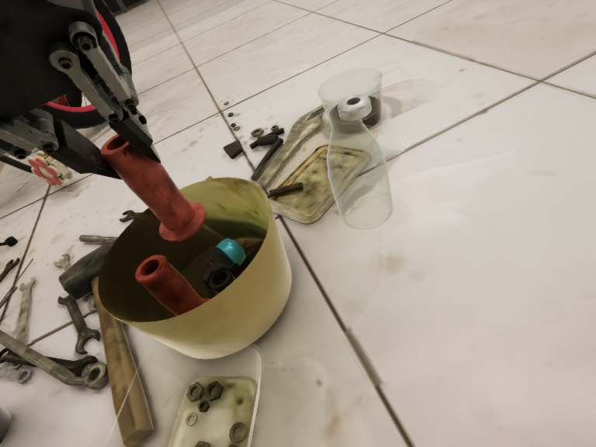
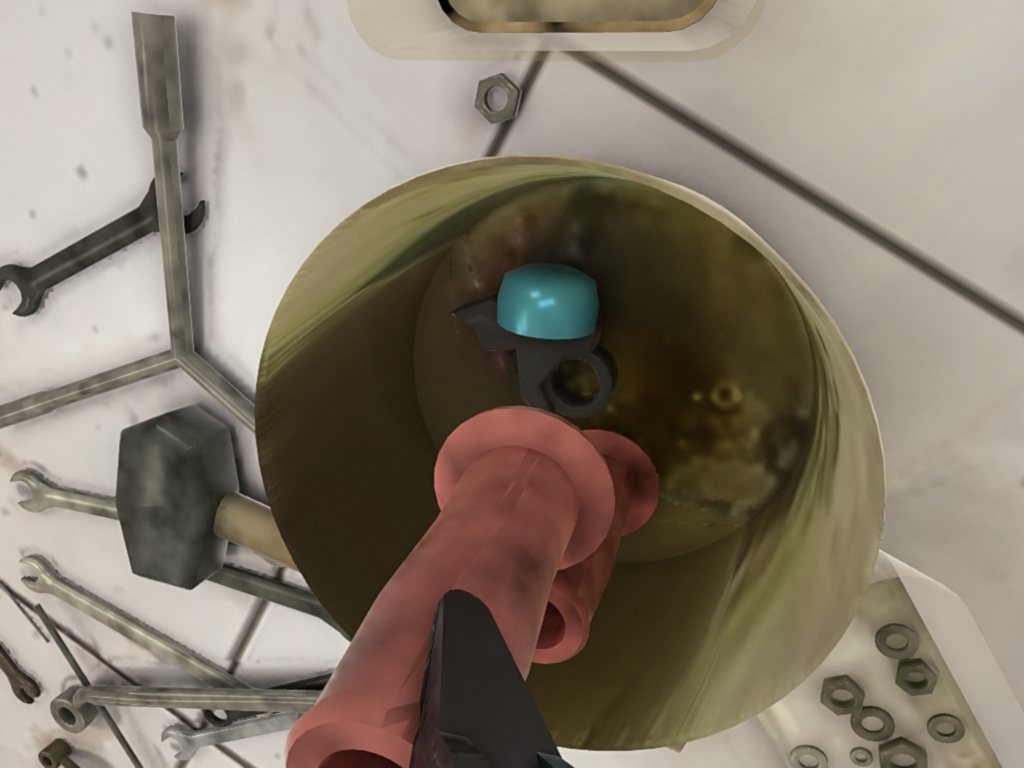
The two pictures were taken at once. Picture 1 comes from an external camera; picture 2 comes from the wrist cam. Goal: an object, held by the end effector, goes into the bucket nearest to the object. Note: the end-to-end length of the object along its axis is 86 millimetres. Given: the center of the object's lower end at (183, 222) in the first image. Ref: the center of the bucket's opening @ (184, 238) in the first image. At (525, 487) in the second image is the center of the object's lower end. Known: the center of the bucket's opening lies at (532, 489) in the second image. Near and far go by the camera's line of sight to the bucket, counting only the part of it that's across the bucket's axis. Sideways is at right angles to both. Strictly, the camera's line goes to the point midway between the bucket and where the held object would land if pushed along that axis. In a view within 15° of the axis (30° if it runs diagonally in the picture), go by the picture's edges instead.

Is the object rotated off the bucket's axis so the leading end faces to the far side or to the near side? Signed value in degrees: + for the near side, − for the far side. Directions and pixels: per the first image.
-3.5

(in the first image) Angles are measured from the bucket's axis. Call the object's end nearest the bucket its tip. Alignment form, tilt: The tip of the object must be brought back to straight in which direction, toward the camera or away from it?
The tip must be brought back 3.5° toward the camera.

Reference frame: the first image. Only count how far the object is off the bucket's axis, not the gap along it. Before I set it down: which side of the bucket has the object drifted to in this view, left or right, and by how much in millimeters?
Right, 7.9 millimeters

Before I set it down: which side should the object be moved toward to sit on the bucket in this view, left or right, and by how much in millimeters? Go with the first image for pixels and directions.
Left, 7.9 millimeters

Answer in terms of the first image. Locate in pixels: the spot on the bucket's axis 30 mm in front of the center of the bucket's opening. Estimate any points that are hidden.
(165, 214)

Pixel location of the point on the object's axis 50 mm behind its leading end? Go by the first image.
(149, 180)

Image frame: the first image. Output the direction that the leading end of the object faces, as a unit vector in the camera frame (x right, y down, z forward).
[0.28, 0.63, 0.72]

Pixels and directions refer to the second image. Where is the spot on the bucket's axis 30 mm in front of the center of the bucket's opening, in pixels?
(493, 549)

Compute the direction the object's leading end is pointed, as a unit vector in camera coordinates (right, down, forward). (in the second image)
[0.26, -0.37, 0.89]

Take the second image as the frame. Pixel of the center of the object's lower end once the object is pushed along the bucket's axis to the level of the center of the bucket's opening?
(541, 463)

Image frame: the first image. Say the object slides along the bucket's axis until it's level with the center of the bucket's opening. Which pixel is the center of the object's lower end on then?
(192, 233)

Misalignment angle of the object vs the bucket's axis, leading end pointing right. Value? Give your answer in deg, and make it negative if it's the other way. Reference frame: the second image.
-3.7
